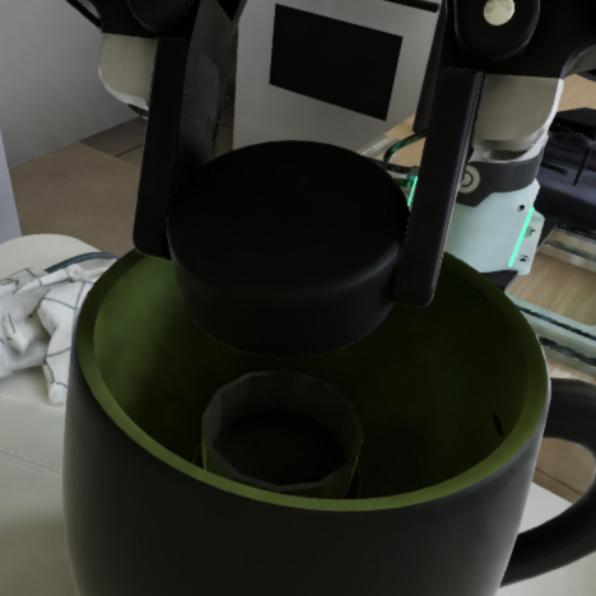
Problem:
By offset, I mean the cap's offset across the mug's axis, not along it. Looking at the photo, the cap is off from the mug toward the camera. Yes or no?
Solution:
No
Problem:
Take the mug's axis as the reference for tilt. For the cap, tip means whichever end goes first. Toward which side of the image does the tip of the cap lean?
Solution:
Right
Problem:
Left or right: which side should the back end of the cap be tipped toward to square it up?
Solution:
Right
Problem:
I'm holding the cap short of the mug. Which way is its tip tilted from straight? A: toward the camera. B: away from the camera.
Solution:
B
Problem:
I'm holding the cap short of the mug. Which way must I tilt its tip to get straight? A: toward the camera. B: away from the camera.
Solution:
A
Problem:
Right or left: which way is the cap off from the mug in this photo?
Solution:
It's off to the left.
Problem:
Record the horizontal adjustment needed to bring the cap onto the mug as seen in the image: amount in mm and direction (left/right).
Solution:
5.4 mm right
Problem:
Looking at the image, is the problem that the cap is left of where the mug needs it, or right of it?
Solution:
It's left of it.
